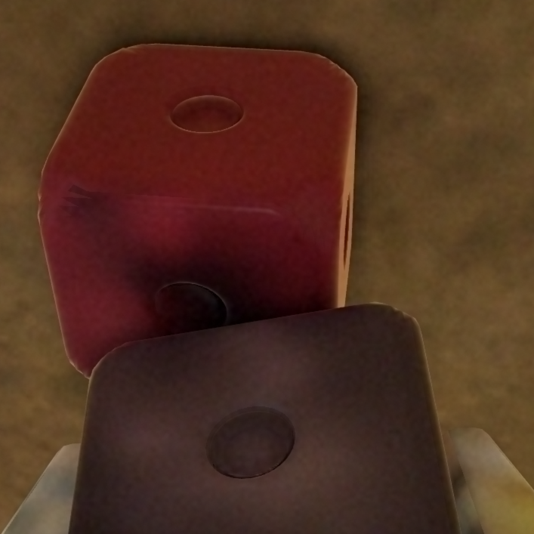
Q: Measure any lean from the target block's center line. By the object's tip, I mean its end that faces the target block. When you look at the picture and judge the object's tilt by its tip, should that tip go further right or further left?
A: The tip should go further right.

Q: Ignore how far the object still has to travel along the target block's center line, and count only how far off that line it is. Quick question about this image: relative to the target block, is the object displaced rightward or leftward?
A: It's displaced rightward.

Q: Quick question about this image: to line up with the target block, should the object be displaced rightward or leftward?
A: It should be displaced leftward.

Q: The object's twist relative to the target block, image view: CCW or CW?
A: CCW

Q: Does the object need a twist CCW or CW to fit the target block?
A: It needs a 10° twist CW.

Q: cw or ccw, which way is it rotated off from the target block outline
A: ccw

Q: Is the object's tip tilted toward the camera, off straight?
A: No.

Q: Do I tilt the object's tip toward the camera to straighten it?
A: Yes.

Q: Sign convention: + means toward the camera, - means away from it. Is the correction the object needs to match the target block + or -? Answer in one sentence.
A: The correction is +.
